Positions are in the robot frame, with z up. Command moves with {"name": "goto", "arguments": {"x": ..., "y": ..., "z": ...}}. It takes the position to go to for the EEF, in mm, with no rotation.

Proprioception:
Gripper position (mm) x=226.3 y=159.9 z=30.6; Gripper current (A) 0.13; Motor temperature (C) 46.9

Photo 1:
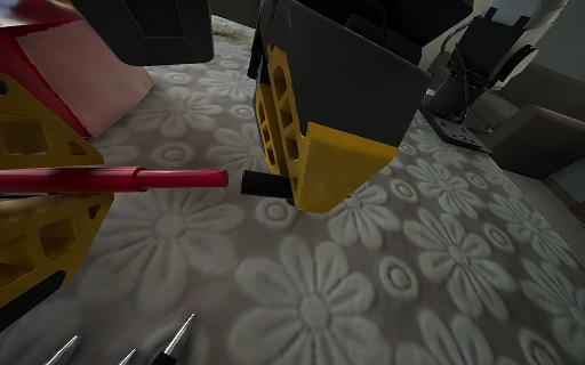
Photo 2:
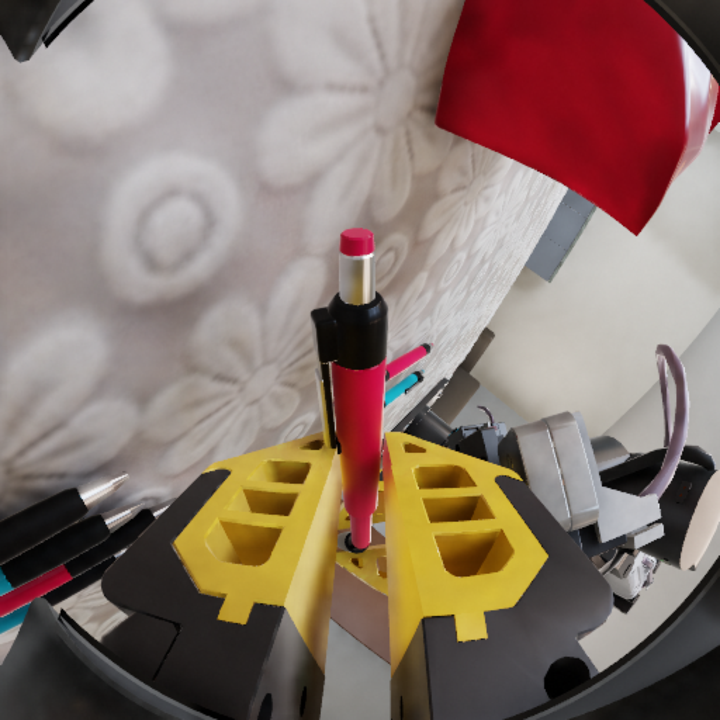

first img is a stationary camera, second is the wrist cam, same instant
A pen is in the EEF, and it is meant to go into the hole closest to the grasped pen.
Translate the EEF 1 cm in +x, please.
{"name": "goto", "arguments": {"x": 236.3, "y": 159.9, "z": 30.6}}

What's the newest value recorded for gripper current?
0.13 A
